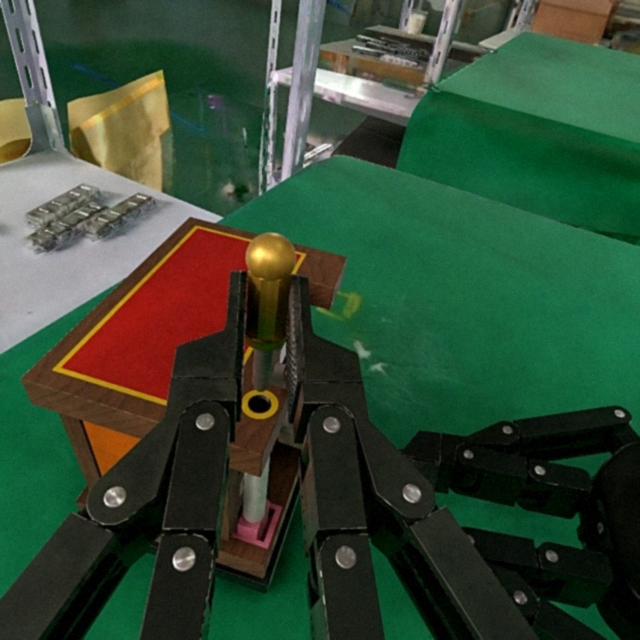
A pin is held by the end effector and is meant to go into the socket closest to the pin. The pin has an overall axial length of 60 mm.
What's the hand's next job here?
Swing the pin's rear end 2° closer to the camera, pivoting on its leading end. Move the pin 2.6 mm closer to the camera. Then slide it straight in.

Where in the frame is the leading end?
[260, 388]

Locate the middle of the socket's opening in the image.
[259, 403]

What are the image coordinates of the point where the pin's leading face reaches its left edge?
[253, 387]

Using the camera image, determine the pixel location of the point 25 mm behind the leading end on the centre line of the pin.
[264, 334]

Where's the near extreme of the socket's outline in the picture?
[259, 412]

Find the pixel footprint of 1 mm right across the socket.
2.9

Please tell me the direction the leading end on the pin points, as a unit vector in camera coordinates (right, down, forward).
[-0.13, 0.77, 0.62]

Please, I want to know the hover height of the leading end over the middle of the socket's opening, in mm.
5.5

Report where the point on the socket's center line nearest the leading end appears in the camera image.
[260, 393]

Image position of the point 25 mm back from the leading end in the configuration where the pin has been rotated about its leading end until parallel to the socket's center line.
[263, 336]
